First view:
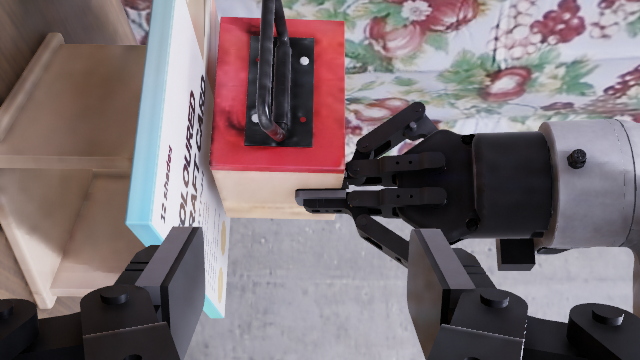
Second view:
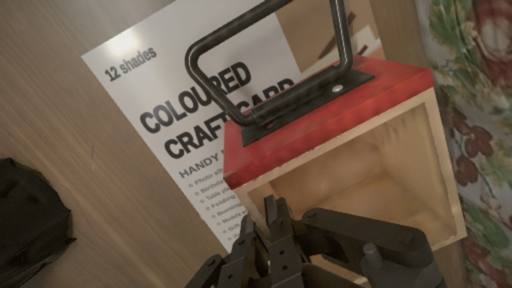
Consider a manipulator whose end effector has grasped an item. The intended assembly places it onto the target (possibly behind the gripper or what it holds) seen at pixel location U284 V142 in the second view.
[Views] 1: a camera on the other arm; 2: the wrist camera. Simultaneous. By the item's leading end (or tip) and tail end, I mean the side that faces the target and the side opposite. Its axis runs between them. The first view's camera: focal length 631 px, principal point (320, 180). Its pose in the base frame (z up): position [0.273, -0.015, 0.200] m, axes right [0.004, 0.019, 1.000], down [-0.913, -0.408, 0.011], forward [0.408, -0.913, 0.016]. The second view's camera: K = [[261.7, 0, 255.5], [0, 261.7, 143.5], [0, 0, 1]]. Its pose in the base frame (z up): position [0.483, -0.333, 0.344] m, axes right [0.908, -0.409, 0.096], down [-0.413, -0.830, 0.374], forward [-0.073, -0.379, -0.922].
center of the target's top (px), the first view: (209, 142)
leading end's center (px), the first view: (223, 124)
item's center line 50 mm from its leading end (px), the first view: (288, 126)
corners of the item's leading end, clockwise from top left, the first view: (220, 15), (234, 95), (226, 218), (208, 165)
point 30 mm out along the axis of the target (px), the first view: (250, 142)
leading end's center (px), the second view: (313, 147)
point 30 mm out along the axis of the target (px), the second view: (291, 156)
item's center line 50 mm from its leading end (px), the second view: (334, 175)
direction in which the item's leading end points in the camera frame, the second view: [-0.10, -0.40, 0.91]
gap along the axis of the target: 7.4 mm
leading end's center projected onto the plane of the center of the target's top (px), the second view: (311, 144)
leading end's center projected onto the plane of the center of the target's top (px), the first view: (214, 124)

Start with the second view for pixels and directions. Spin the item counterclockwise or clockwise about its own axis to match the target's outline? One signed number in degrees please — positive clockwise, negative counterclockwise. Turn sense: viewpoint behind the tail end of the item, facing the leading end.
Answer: +1

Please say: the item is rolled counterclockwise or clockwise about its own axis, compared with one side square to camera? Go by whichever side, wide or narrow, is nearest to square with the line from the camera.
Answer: clockwise

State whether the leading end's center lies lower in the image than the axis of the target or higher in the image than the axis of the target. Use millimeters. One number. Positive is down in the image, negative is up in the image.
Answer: +3.0

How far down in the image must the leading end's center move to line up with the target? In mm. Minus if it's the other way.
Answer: -3.0

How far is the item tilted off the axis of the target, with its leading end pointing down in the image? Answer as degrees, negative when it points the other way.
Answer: -1
